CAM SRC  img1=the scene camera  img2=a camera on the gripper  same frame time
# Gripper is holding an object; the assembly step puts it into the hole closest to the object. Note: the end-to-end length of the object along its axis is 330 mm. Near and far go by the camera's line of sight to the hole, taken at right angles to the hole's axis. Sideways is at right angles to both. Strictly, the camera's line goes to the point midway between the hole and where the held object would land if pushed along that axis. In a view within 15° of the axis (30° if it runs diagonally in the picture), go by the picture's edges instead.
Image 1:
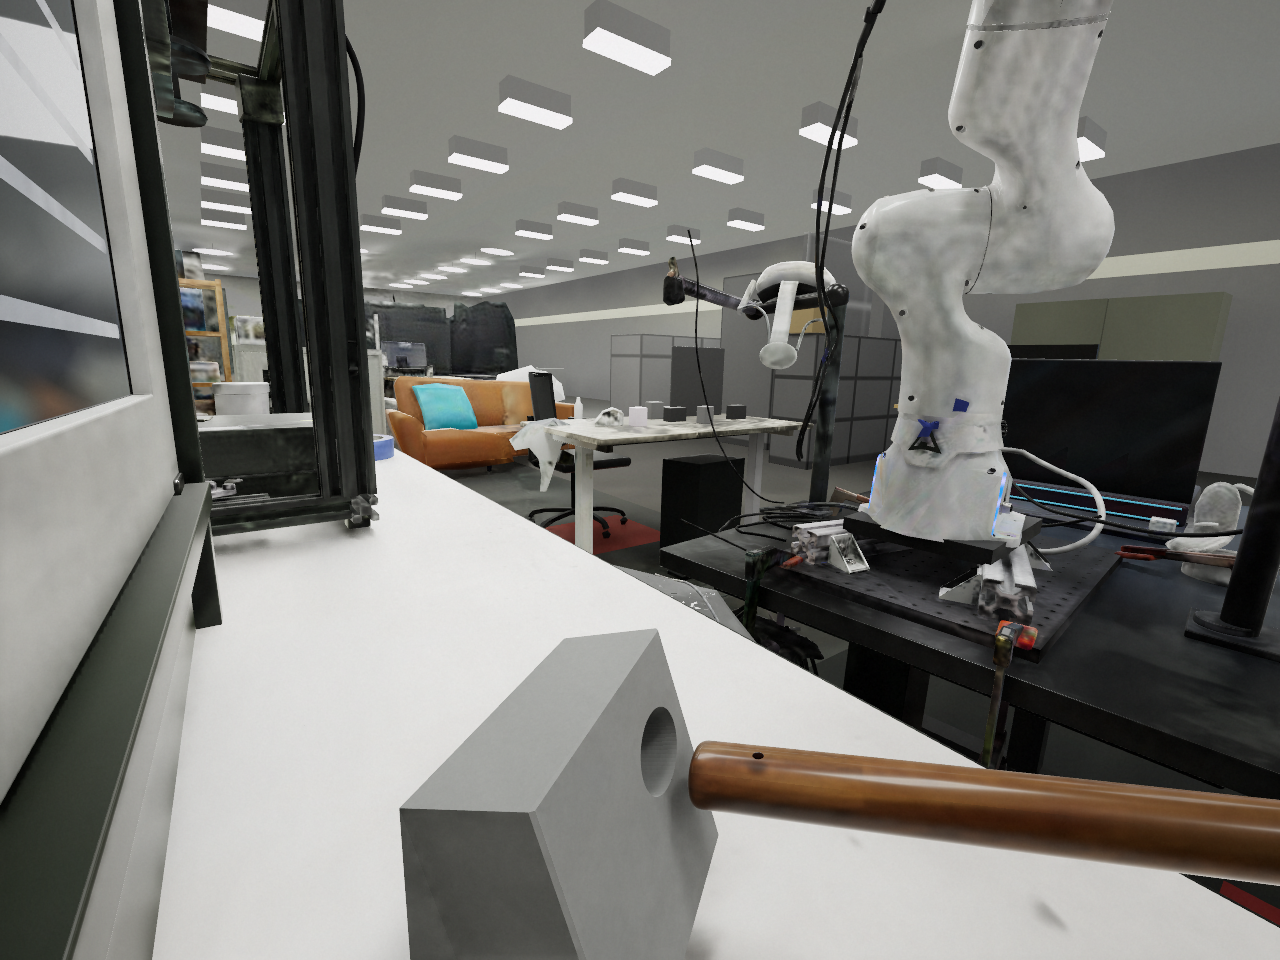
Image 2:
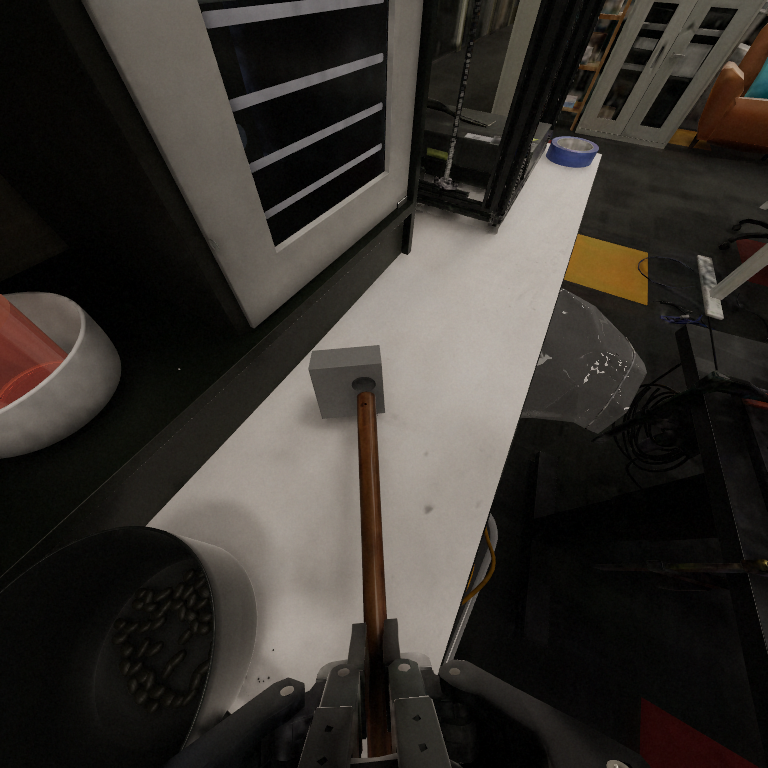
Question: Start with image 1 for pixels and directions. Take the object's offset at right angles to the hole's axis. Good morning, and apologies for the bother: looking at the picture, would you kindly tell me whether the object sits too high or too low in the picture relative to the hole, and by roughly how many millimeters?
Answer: Too low, by 5 mm

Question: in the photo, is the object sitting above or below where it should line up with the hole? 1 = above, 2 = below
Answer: 2
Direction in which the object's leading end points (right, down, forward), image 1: [-0.92, 0.08, 0.38]
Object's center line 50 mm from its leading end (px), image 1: (937, 802)
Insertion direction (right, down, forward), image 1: [-0.90, 0.20, 0.40]
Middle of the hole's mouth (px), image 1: (659, 749)
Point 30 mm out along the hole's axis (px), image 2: (364, 408)
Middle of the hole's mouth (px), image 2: (363, 384)
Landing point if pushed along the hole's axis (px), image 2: (365, 390)
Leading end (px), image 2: (365, 394)
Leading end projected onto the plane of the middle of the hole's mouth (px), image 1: (669, 772)

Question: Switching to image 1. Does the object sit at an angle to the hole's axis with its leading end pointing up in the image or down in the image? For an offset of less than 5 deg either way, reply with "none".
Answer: Up
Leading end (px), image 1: (694, 772)

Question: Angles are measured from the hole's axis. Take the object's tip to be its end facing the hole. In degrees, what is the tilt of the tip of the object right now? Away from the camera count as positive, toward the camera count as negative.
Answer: -4°

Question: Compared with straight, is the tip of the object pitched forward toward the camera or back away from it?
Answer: The tip is pitched forward toward the camera.

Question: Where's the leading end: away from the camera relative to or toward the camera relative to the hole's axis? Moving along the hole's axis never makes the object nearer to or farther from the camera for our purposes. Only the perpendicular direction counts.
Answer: Away

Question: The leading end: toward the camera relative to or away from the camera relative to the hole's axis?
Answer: Away
